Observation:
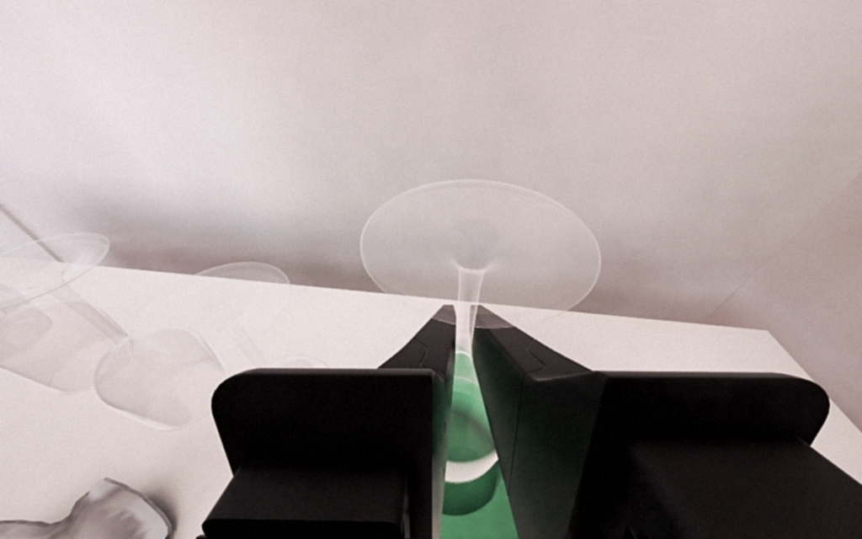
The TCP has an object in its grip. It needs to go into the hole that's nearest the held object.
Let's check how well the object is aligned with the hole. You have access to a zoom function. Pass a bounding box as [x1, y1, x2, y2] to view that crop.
[260, 99, 700, 539]
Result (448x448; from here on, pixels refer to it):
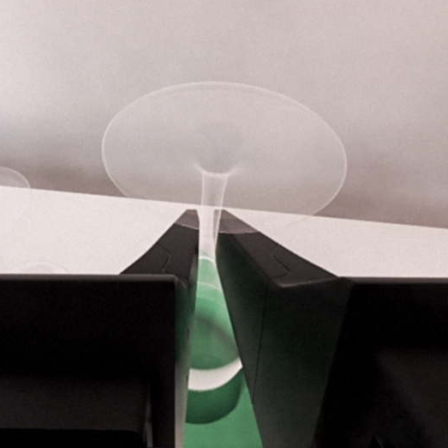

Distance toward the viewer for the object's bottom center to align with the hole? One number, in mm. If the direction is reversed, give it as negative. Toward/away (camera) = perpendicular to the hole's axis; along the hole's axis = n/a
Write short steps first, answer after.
Bottom at [196, 331], hole at [195, 351]
Gap along the axis ≈ 1.9 mm
Pushed straight in, it lands at [196, 332]
Its miss has a component of 19.2 px away from the viewer
Scale that way ≈ 2.01 px/mm
Offset = 19.2 / 2.01 = 9.6 mm
Final answer: 9.6

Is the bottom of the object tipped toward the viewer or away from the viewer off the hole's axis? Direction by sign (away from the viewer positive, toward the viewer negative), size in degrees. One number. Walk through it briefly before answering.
Bottom at [196, 331]
50 mm back along its center line: [202, 290]
If it were straight, that would be at [202, 288]
The difference has a component of 2.0 px toward the viewer
At about 2.2 px/mm, that's 2.0 / 2.2 = 0.9 mm
Its rear end leans asin(0.9 / 50) = 1° that way, so its bottom points away from the viewer
Final answer: 1
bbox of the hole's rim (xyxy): [139, 297, 251, 423]
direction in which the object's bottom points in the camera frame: [0.01, 0.73, 0.68]
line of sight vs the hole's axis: 17 degrees
